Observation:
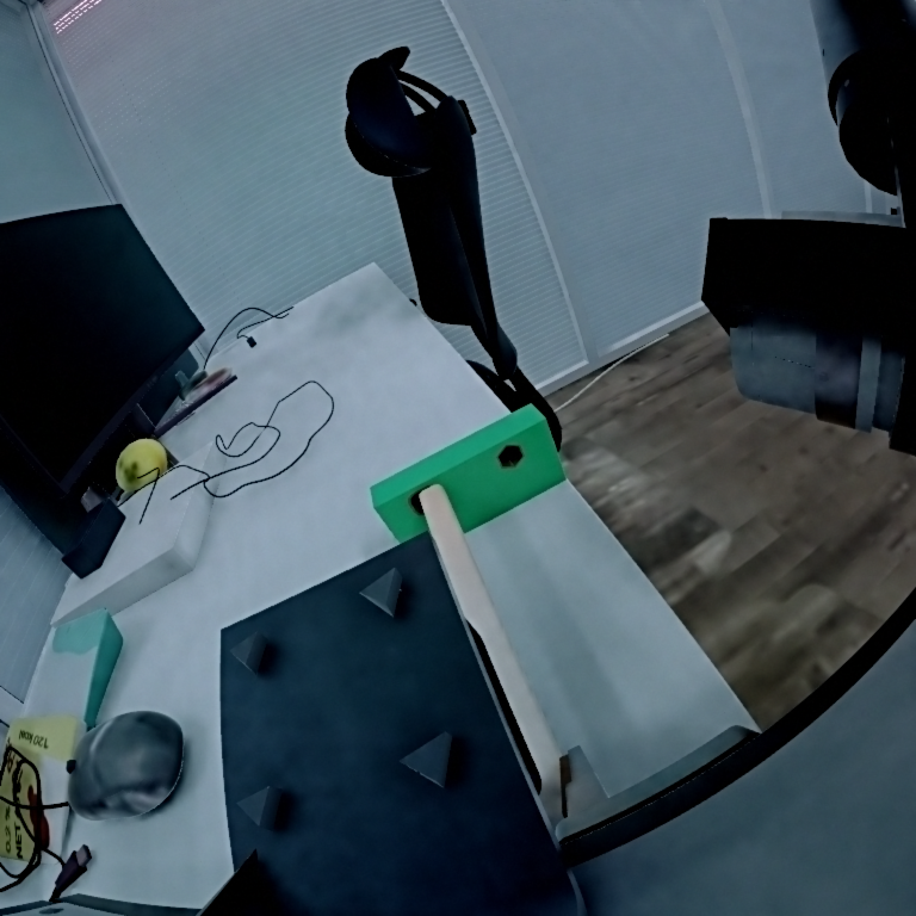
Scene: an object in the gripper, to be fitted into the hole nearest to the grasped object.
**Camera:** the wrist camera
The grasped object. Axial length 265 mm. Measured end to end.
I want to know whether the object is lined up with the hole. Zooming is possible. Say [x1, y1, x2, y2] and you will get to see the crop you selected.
[360, 470, 480, 590]
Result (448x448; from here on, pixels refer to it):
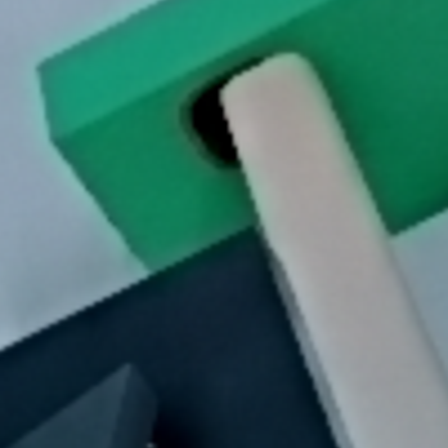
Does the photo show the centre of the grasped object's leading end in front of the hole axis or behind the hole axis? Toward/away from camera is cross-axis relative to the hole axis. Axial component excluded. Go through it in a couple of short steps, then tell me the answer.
Leading end at (272, 96), hole at (249, 113)
Gap along the axis ≈ 1.8 mm
Pushed straight in, it lands at (269, 89)
Its miss has a component of 16.0 px toward the viewer
Scale that way ≈ 5.81 px/mm
Offset = 16.0 / 5.81 = 2.8 mm
So: In front
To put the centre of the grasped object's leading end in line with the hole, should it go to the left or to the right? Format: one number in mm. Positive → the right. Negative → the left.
-3.8
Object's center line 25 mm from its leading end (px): (316, 209)
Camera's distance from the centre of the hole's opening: 23.4 cm
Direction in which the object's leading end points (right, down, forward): [-0.26, -0.50, 0.83]
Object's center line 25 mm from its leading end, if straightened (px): (316, 207)
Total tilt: 1°
